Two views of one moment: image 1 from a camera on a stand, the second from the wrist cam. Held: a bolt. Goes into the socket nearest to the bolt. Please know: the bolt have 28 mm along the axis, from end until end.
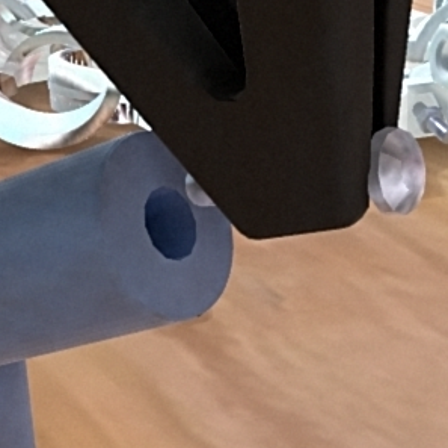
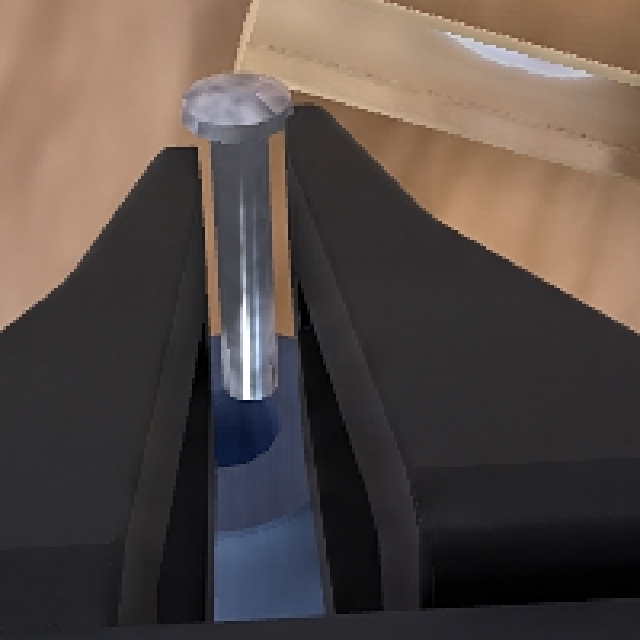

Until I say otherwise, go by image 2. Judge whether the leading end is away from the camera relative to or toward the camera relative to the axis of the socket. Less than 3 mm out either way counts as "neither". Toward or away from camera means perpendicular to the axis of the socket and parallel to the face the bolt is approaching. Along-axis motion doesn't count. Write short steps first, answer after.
Image 2: leading end at [250, 383], socket at [229, 427]
Image 1: leading end at [200, 185], socket at [171, 223]
Let g be the gap along the axis, d the offset away from image 2's camera, and s the offset to the right in image 2
s ≈ 2.6 mm
In image 2 it looks 3.0 mm out along the axis: 0.69 g + 0.72 d - 0.01 s = 3.0
In image 1 it looks -3.1 mm across the axis (down is positive): 0.96 d + 0.27 s = -3.1
Solving: g = 8.5 mm, d = -4.0 mm
Answer: toward

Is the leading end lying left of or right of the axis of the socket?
right

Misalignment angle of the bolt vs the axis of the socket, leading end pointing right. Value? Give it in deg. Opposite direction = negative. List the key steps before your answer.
Leading end at [250, 383]
20 mm back along its center line: [240, 172]
If it were straight, that would be at [207, 201]
The difference has a component of 39.6 px right
At about 13.05 px/mm, that's 39.6 / 13.05 = 3.0 mm
Its rear end leans asin(3.0 / 20) = 9° that way, so its leading end points left
Answer: -9

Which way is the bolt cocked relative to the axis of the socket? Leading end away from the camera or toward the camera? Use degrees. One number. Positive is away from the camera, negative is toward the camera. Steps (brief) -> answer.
If it were straight, the bolt would be seen about 44° from end-on
It's seen about 53° from end-on
Its rear end leans 53 - 44 = 9° away from the camera, so its leading end points toward the camera
Answer: -9

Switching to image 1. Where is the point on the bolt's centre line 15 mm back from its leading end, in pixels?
[307, 178]

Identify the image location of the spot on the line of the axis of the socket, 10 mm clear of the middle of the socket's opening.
[237, 203]

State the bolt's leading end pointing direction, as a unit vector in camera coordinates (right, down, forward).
[-0.83, 0.04, 0.55]

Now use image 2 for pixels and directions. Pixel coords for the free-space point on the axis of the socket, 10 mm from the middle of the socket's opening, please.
[208, 344]

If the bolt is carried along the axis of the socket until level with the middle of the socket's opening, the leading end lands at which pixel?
[267, 453]

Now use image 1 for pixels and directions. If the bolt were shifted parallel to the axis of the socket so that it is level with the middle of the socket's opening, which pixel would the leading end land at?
[143, 203]

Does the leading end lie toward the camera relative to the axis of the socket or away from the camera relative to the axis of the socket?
toward
